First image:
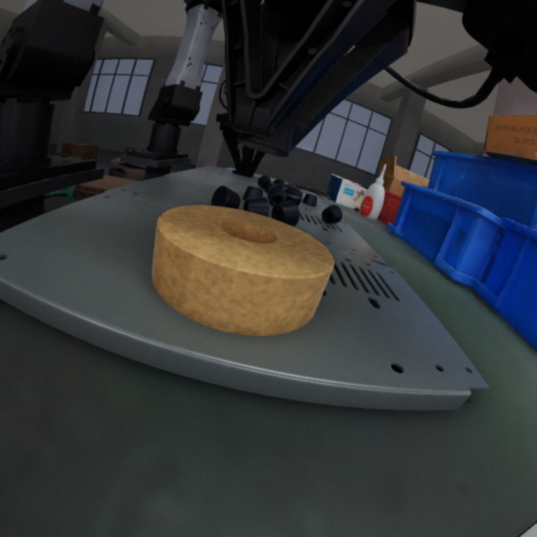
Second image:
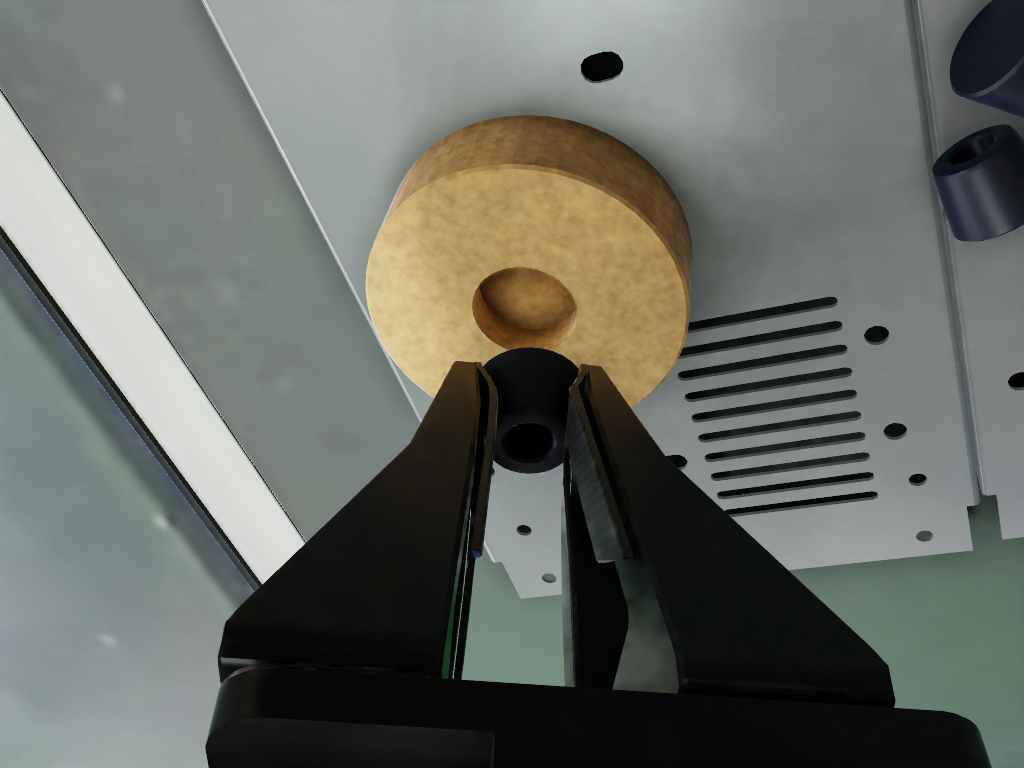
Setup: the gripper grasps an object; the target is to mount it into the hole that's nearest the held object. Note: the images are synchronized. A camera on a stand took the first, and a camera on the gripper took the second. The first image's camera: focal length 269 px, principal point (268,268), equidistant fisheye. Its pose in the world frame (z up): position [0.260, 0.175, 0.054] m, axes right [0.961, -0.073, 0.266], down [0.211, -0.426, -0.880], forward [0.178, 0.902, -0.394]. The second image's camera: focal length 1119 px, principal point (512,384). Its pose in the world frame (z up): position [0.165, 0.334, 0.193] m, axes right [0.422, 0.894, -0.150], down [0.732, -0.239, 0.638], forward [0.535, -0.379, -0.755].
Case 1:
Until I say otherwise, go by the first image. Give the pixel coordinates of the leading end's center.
(262,148)
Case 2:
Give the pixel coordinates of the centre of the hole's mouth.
(248,231)
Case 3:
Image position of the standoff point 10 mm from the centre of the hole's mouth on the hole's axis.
(256,203)
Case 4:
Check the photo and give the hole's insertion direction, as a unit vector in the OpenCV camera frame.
[-0.27, 0.88, 0.39]
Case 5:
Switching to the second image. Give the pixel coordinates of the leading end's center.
(530,389)
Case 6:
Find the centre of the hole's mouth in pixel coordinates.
(524,311)
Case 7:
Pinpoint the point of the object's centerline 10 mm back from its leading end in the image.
(529,431)
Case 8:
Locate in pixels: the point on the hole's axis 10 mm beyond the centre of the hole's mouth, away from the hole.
(516,344)
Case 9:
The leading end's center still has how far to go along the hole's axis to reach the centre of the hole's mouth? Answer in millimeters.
27.6 mm
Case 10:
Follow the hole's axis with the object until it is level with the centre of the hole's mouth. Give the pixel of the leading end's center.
(551,291)
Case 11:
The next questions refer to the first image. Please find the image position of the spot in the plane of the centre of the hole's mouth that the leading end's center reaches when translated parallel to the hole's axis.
(242,224)
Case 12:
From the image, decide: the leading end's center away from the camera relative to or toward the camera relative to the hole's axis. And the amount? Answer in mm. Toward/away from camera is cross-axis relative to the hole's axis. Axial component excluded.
away, 6.3 mm
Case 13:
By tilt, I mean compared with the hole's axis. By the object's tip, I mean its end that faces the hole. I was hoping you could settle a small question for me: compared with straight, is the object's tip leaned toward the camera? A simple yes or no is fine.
Yes
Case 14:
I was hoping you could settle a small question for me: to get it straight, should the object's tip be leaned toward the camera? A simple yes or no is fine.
No
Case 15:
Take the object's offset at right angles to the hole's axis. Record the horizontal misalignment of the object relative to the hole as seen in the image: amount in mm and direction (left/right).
2.8 mm left
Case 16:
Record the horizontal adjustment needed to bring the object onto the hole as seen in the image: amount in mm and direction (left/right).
2.8 mm right
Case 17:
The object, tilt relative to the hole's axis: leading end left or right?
left
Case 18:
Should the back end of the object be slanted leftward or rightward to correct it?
It should be slanted leftward.
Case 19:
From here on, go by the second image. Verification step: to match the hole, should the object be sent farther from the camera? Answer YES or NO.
YES
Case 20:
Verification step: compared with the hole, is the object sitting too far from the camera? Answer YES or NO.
NO
